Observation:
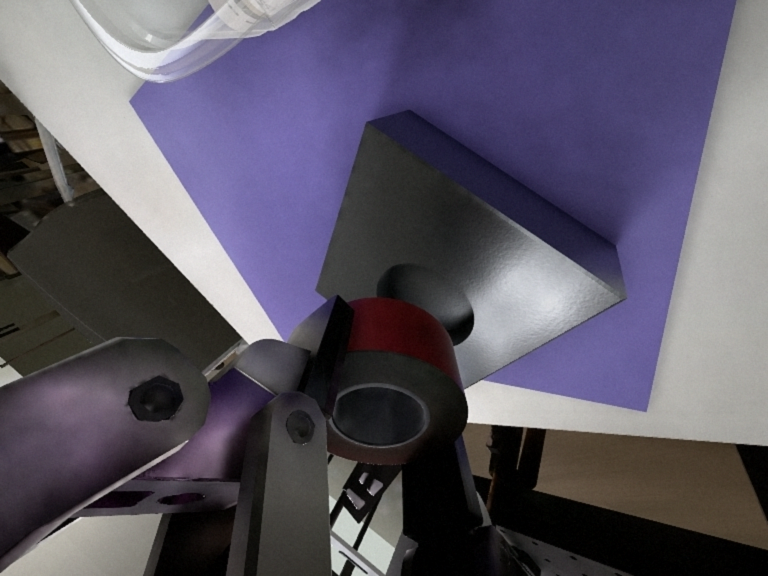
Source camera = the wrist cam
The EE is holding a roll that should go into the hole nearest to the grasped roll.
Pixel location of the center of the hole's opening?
(420, 309)

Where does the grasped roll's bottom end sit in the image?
(381, 356)

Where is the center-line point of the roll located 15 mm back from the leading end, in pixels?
(378, 390)

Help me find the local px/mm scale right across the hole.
2.0

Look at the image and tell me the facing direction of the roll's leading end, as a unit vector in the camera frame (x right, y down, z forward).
[0.05, -0.51, 0.86]

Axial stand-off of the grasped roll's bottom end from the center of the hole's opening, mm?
43.0 mm

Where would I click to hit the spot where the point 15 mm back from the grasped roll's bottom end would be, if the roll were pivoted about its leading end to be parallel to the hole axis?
(359, 389)

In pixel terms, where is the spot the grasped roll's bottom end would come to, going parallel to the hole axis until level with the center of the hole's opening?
(425, 290)

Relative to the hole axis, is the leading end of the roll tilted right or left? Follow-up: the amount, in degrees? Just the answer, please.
left, 20.7 degrees

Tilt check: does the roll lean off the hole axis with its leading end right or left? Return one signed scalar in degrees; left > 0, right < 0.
20.7

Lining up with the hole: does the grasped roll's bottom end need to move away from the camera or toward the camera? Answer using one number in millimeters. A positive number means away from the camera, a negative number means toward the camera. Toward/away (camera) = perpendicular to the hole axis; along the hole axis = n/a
12.4

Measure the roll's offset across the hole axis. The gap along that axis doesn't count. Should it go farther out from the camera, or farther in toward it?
Farther out from the camera, 12.4 mm.

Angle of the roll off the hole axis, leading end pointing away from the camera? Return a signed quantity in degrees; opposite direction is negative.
17.3
